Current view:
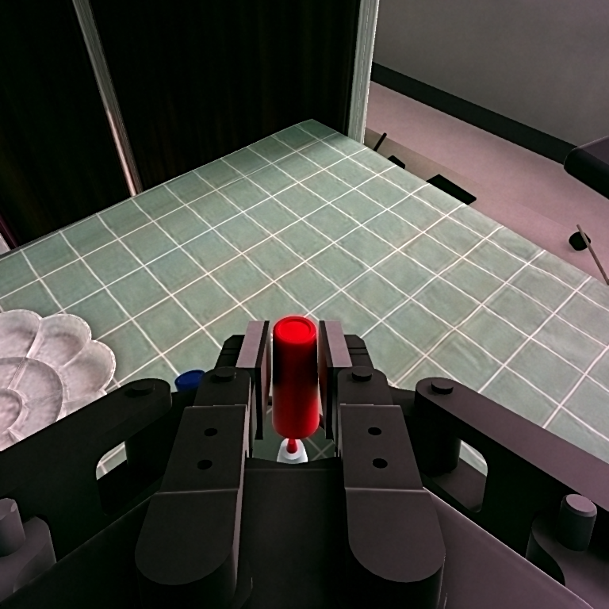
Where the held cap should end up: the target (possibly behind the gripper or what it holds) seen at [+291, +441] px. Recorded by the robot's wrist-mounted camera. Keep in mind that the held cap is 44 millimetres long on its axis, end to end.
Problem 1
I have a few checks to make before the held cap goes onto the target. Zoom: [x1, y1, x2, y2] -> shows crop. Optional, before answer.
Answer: [200, 340, 350, 490]
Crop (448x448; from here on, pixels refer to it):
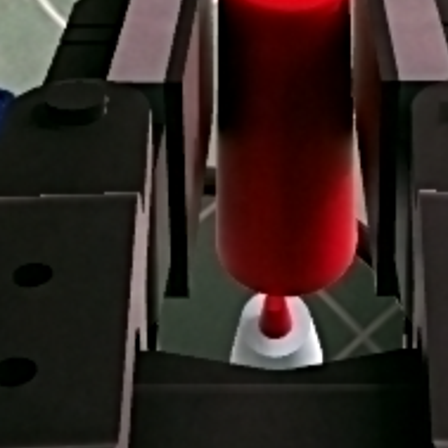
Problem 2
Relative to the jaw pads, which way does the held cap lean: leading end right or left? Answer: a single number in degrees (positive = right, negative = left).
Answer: 0
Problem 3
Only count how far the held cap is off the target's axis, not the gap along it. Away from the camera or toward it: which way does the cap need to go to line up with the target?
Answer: away
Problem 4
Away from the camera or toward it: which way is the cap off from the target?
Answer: toward
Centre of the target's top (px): x=275, y=301
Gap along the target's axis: 2.69 cm
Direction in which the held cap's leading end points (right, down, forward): [-0.01, 0.78, 0.63]
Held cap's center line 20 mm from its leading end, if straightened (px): x=285, y=155
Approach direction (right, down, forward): [-0.01, 0.65, 0.76]
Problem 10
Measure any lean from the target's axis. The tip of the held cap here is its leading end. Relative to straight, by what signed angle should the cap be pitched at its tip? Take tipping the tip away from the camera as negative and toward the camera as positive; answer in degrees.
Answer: -11°
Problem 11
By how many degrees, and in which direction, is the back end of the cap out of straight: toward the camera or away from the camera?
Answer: 11°, away from the camera
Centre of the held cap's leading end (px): x=286, y=238
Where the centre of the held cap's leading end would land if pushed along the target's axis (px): x=287, y=329
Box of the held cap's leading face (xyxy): [215, 183, 356, 298]
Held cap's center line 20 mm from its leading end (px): x=285, y=127
